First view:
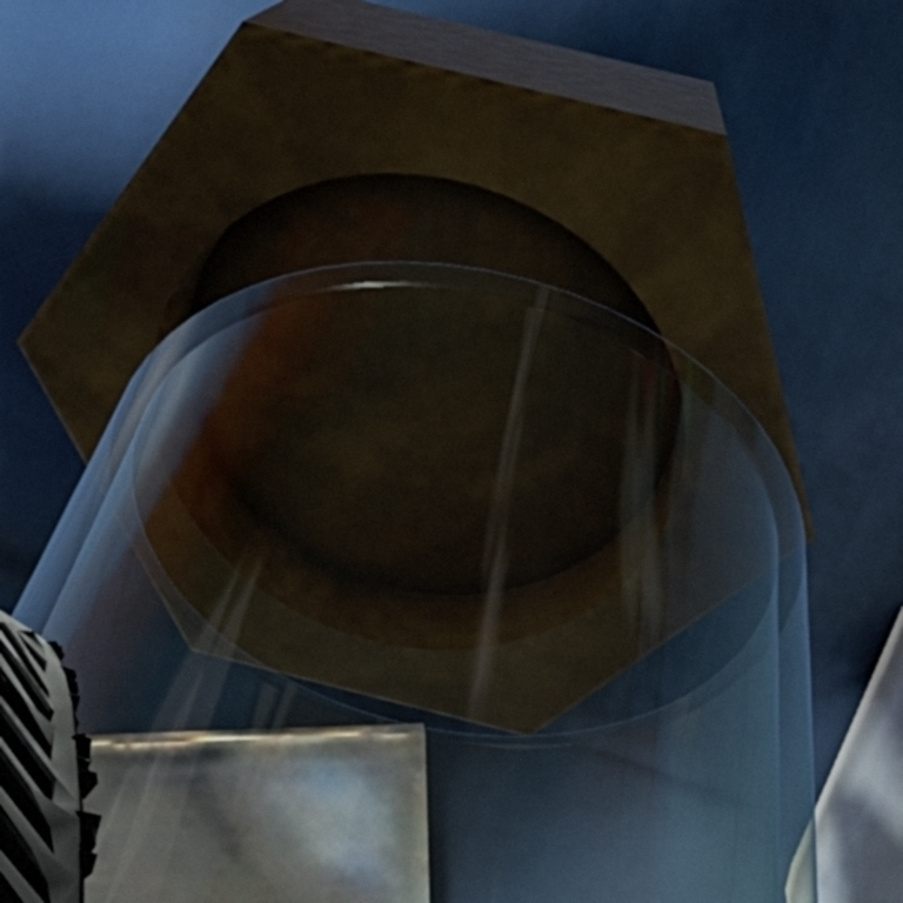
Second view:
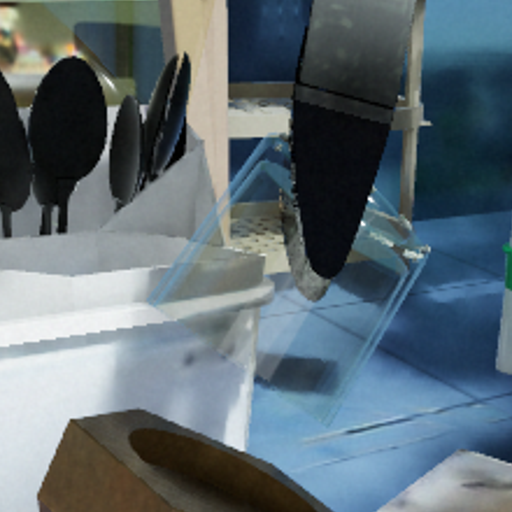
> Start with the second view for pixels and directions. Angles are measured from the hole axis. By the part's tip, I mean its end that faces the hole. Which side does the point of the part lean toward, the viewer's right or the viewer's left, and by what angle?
The viewer's left, 7°
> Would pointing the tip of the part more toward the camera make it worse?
Yes
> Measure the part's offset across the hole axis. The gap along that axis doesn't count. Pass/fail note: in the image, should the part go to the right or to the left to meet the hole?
To the right
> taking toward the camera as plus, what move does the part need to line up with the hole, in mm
-2.0 mm
